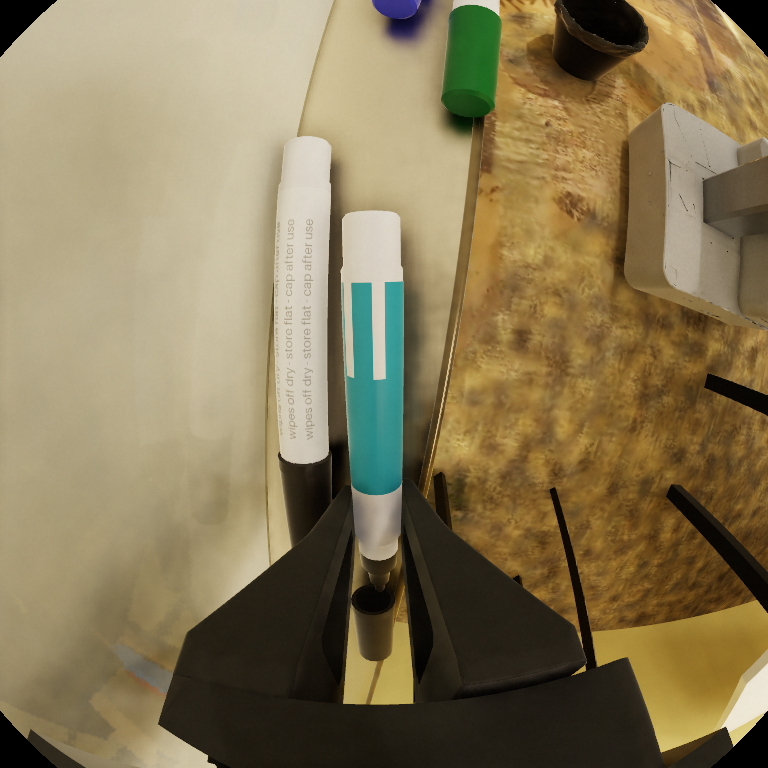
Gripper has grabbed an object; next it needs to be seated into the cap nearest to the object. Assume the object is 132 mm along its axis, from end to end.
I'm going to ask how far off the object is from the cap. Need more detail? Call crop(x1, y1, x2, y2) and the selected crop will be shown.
crop(300, 520, 410, 630)
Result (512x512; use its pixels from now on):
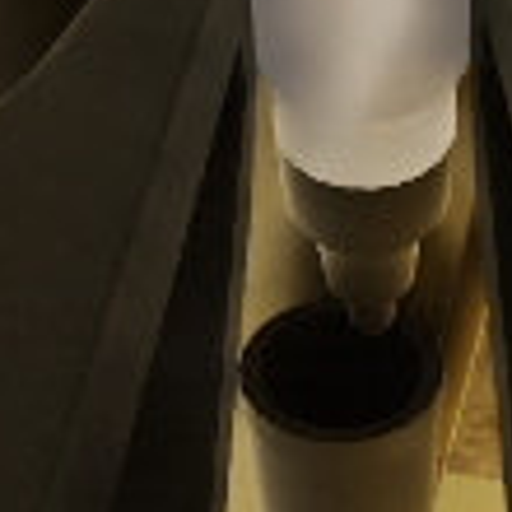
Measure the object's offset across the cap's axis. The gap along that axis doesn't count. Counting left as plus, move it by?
3 mm
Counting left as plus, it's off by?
-3 mm
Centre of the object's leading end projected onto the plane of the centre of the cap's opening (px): x=372, y=349
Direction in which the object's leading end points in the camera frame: [0.01, 0.94, 0.33]
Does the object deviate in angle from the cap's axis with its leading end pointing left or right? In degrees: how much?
Right, 0.3°
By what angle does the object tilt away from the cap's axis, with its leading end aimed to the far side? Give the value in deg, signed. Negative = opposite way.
+5.7
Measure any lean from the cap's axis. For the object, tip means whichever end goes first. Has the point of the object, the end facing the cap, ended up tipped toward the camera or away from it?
Away from it
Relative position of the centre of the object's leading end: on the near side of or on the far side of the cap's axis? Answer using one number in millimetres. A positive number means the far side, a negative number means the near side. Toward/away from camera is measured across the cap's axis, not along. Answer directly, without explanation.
+2
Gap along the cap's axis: 3 mm
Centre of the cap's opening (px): x=340, y=367
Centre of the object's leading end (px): x=371, y=329
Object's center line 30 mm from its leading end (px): x=364, y=96
